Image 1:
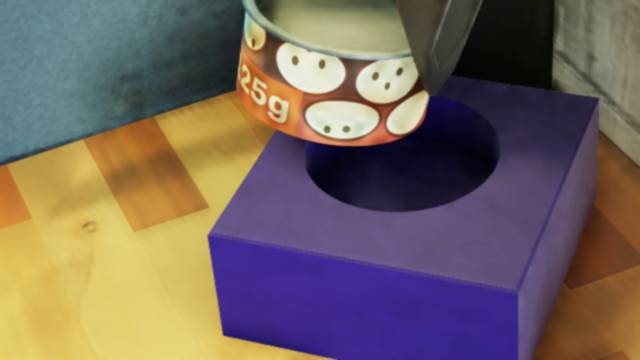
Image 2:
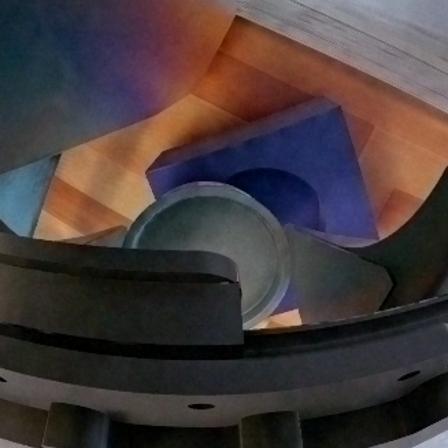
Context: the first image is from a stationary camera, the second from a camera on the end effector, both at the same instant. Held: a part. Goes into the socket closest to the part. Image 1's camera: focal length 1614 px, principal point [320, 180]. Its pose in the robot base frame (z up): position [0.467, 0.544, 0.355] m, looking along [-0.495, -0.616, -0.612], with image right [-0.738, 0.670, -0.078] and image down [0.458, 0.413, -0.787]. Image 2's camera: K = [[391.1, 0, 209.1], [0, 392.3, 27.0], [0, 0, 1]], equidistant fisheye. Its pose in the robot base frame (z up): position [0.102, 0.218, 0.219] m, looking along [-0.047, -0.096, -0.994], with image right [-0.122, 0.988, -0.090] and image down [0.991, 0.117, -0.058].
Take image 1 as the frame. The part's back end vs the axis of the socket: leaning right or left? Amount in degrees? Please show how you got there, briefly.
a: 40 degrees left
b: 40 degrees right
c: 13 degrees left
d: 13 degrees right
Leading end at [331, 96]
30 mm back along its center line: [345, 13]
If it were straight, that would be at [324, 17]
The difference has a component of 20.8 px right
At about 3.19 px/mm, that's 20.8 / 3.19 = 6.5 mm
Its back end leans asin(6.5 / 30) = 13° that way, so its leading end points left
=> d

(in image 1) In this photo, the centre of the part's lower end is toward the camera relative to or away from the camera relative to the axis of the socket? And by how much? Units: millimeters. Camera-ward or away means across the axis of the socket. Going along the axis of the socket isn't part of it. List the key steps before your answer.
Image 1: leading end at [331, 96], socket at [401, 149]
Image 2: leading end at [206, 245], socket at [261, 228]
Let g be the gap along the axis, d the offset away from image 1's camera, and s the offset to the right in image 1
s ≈ -21.3 mm
In image 1 it looks 18.7 mm out along the axis: 0.8 g + 0.6 d + 0.02 s = 18.7
In image 2 it looks 6.3 mm out along the axis: 0.44 g - 0.73 d - 0.53 s = 6.3
Solving: g = 12.9 mm, d = 14.6 mm
=> Away, 14.6 mm

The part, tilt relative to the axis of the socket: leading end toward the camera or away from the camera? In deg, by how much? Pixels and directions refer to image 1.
Toward, 5 degrees

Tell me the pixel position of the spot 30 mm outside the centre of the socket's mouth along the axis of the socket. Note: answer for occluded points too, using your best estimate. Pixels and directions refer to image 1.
[397, 72]

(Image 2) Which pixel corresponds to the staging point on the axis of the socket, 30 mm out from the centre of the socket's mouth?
[263, 258]

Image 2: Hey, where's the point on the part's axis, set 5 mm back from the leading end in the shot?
[206, 248]

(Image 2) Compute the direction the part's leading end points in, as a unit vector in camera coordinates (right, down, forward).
[-0.01, 0.27, 0.96]

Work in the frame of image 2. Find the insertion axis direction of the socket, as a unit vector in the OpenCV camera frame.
[0.09, 0.06, 0.99]

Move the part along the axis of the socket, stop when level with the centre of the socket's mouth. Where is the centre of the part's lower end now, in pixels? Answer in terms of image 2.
[208, 233]

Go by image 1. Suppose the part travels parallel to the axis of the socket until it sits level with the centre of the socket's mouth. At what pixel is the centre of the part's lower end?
[334, 128]

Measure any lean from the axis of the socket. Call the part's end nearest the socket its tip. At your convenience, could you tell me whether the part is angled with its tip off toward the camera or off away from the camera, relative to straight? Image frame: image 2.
Away
